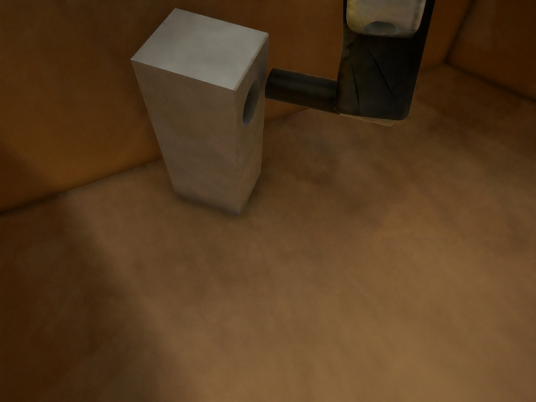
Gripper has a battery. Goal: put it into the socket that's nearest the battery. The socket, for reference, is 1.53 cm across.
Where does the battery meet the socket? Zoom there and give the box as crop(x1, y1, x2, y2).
crop(220, 0, 380, 160)
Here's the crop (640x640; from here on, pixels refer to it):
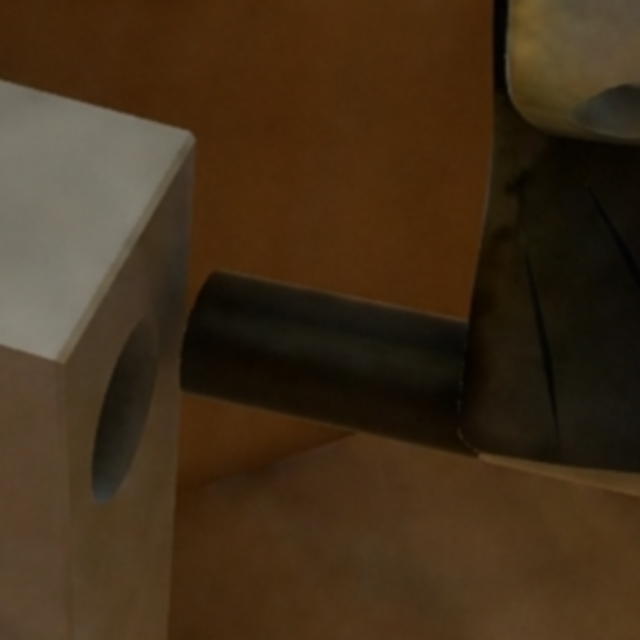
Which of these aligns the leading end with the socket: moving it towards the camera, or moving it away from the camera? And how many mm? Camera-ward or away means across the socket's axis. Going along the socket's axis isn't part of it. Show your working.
Leading end at (195, 331), socket at (126, 411)
Gap along the axis ≈ 2.4 mm
Pushed straight in, it lands at (169, 323)
Its miss has a component of 19.3 px away from the camera
Scale that way ≈ 2.96 px/mm
Offset = 19.3 / 2.96 = 6.5 mm
So: Towards, 6.5 mm
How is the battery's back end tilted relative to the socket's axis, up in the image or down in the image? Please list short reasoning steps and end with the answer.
Leading end at (195, 331)
20 mm back along its center line: (427, 382)
If it were straight, that would be at (423, 397)
The difference has a component of 14.6 px up in the image
At about 12.81 px/mm, that's 14.6 / 12.81 = 1.1 mm
Its back end leans asin(1.1 / 20) = 3° that way, so its leading end points down in the image
So: Up
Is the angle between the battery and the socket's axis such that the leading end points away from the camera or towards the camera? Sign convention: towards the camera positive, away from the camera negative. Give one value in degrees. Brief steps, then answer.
If it were straight, the battery would be seen about 77° from end-on
It's seen about 75° from end-on
Its back end leans 77 - 75 = 2° towards the camera, so its leading end points away from the camera
So: -2
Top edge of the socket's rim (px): (151, 314)
